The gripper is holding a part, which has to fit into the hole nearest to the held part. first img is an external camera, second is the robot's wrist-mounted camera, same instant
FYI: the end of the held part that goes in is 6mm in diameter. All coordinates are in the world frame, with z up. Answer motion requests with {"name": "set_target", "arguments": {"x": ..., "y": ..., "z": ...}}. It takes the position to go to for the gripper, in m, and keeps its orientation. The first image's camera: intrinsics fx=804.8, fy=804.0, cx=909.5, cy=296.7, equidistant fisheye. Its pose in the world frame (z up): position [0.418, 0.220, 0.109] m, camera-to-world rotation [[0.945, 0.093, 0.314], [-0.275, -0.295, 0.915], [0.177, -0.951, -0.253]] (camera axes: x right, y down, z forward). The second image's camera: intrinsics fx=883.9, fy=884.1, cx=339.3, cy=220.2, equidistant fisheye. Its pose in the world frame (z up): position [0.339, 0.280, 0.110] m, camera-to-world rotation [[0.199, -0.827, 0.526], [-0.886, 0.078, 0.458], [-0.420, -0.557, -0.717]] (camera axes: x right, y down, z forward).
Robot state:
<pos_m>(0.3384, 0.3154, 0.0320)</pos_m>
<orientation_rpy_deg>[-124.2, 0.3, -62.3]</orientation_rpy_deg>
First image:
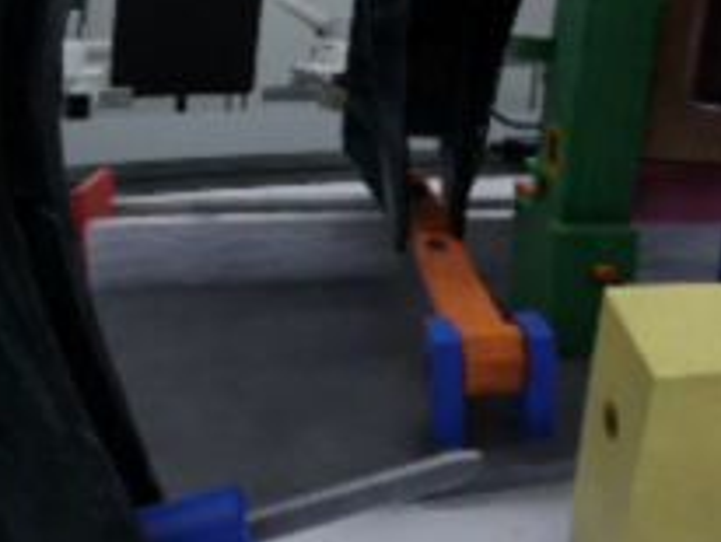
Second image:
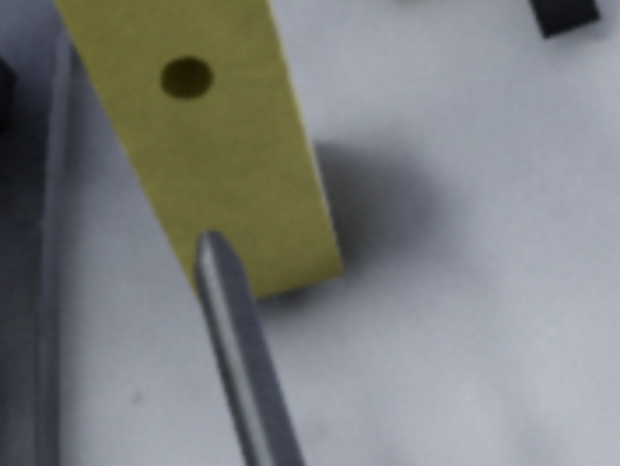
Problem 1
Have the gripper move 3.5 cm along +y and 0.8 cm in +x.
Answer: {"name": "set_target", "arguments": {"x": 0.3464, "y": 0.3504, "z": 0.0320}}

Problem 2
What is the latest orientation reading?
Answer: [-124.2, 0.3, -62.3]
